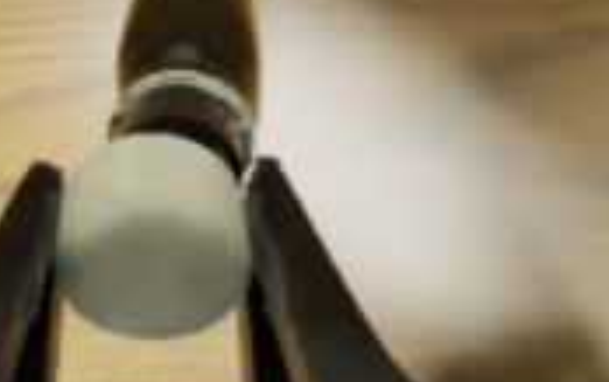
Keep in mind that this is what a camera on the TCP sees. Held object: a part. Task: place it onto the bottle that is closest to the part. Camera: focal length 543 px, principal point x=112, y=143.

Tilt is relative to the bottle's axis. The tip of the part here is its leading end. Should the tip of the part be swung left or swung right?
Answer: It should be swung right.
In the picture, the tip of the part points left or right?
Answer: left
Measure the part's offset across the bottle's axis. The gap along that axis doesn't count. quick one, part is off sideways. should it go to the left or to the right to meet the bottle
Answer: to the right
